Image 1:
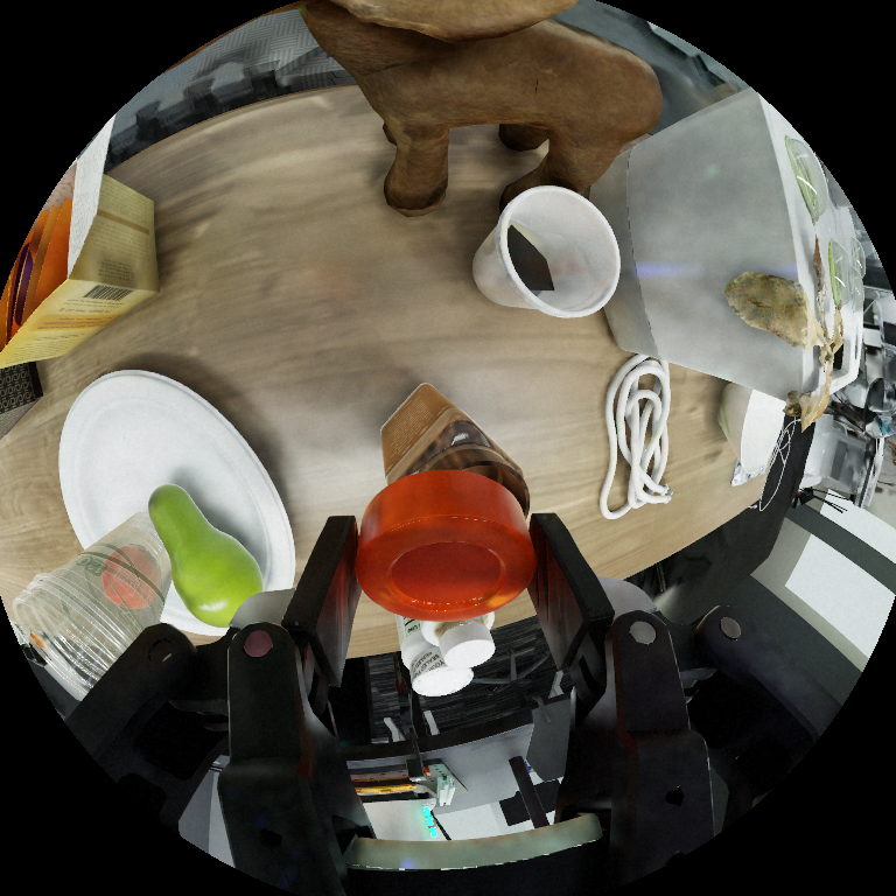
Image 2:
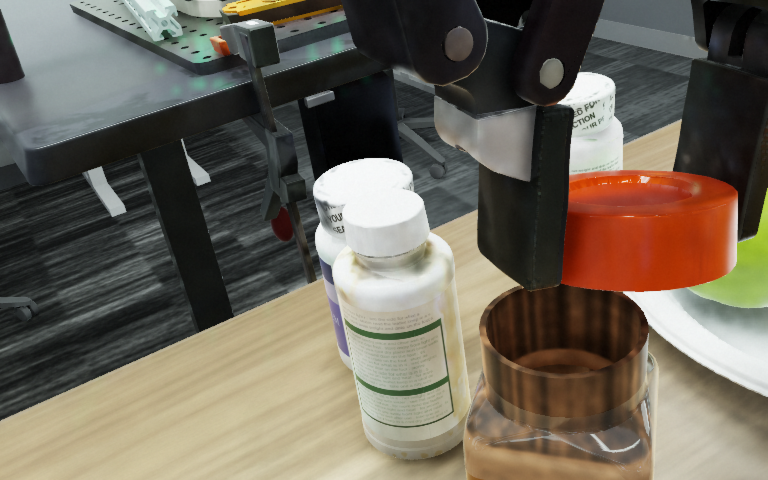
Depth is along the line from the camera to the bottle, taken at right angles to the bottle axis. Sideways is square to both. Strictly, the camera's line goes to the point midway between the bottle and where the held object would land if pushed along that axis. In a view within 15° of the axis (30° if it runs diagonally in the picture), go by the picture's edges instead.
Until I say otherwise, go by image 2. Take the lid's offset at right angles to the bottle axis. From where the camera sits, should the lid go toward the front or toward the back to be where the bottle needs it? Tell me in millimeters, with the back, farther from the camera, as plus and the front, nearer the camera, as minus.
-5.8 mm

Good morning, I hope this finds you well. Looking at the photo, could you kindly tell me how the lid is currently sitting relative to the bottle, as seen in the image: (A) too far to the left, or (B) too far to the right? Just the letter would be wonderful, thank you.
B

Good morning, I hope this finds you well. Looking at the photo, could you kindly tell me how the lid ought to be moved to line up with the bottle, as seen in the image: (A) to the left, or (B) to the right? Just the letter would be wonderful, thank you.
A

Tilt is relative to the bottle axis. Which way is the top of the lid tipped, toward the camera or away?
away

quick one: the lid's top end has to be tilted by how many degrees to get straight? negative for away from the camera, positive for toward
+15°
